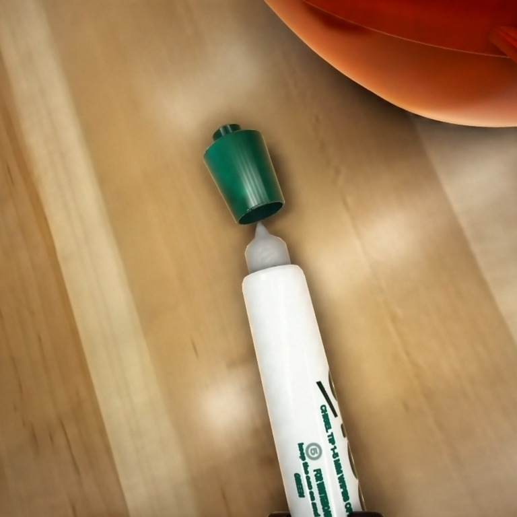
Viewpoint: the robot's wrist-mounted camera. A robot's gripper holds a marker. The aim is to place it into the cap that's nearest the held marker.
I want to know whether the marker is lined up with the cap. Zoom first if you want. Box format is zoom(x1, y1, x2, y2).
zoom(170, 160, 390, 380)
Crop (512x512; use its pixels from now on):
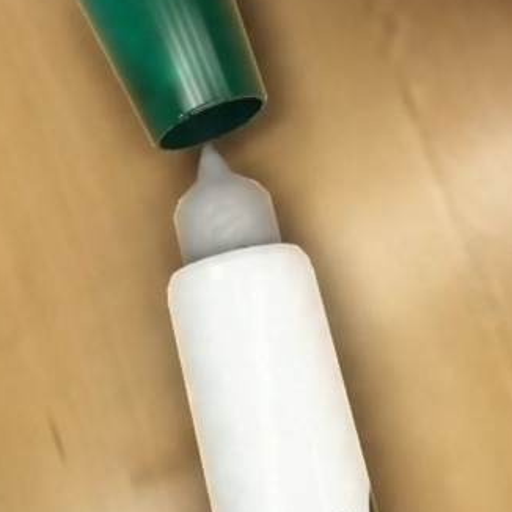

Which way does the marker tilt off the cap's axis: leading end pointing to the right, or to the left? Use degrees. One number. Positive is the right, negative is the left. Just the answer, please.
9.0

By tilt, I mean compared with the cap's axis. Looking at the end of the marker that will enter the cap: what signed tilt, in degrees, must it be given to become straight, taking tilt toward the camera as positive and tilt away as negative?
4.5°

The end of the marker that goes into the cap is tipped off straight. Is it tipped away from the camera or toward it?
away

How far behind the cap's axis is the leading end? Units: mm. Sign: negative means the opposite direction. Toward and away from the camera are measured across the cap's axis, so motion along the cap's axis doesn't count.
-2
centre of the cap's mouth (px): (211, 124)
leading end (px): (207, 146)
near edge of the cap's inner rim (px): (205, 108)
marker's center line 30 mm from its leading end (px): (265, 390)
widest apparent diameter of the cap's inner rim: 112 px
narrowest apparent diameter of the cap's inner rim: 31 px
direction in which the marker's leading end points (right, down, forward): [-0.22, -0.94, 0.24]
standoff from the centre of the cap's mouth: 3 mm
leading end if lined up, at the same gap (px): (220, 146)
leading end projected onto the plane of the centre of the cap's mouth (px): (198, 124)
